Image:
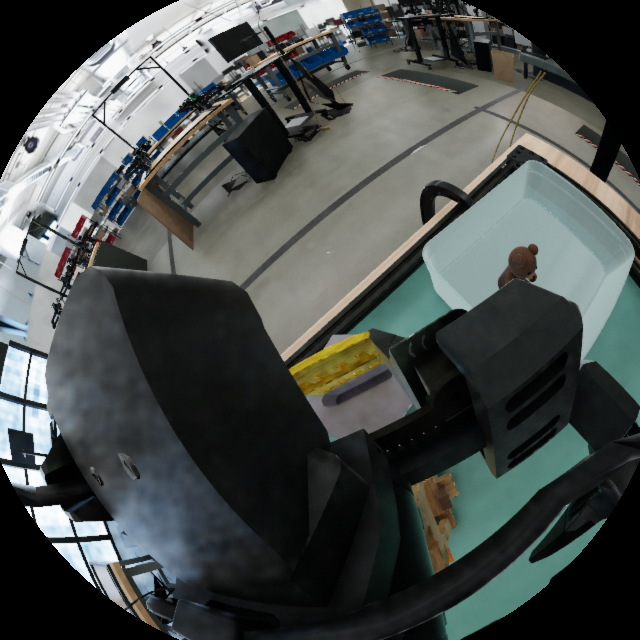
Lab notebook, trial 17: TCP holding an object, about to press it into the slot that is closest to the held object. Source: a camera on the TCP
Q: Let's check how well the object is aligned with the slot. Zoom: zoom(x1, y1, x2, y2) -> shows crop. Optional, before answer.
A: zoom(240, 300, 400, 460)
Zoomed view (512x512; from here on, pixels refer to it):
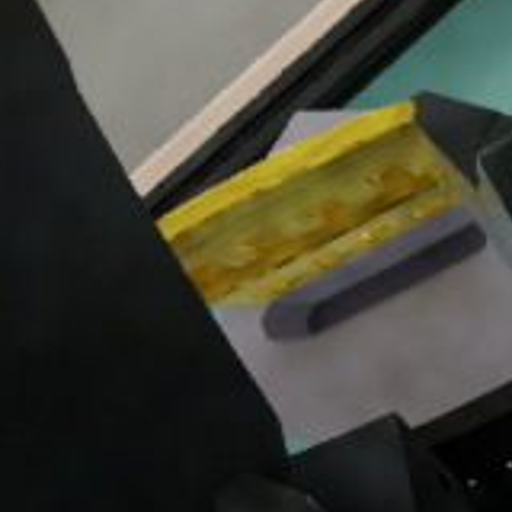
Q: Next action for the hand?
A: Move the object 8 mm down in the image and 4 mm closer to the camera. Then slide it straight in.
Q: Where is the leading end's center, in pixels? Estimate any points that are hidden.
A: (364, 245)
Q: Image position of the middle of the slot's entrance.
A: (373, 277)
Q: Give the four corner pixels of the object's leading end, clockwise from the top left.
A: (259, 289), (467, 179), (475, 195), (265, 304)
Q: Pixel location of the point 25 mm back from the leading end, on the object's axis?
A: (339, 235)
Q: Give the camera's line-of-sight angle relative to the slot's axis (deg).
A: 16
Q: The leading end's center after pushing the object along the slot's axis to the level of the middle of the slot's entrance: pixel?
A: (368, 246)
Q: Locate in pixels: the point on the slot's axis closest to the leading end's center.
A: (369, 276)
